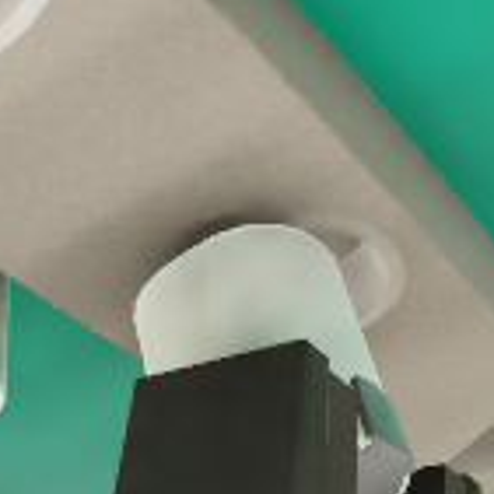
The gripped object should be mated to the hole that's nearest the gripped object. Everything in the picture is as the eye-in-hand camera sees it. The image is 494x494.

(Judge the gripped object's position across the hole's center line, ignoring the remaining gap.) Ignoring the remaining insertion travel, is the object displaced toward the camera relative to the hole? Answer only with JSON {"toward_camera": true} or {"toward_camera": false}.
{"toward_camera": true}
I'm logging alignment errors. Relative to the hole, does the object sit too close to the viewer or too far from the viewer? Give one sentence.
It sits too close to the viewer.
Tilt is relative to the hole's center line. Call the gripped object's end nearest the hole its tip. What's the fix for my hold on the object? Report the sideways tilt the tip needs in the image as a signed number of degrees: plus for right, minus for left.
6°
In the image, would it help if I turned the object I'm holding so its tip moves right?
Yes
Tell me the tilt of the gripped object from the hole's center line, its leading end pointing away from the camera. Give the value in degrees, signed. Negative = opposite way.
3
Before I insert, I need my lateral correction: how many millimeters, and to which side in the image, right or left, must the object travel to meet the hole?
7 mm, right
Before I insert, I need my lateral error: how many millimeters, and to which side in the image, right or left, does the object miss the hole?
7 mm, left
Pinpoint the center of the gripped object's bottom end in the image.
(238, 298)
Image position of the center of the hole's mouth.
(286, 294)
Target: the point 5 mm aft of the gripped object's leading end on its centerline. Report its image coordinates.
(245, 324)
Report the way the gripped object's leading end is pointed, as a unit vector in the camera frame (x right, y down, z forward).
[-0.22, -0.72, 0.66]
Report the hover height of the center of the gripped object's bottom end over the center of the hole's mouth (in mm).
4 mm
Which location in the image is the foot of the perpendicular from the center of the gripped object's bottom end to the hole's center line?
(291, 317)
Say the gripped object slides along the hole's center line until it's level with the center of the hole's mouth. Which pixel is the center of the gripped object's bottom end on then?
(234, 274)
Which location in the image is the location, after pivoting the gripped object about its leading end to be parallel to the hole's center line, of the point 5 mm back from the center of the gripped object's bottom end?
(242, 326)
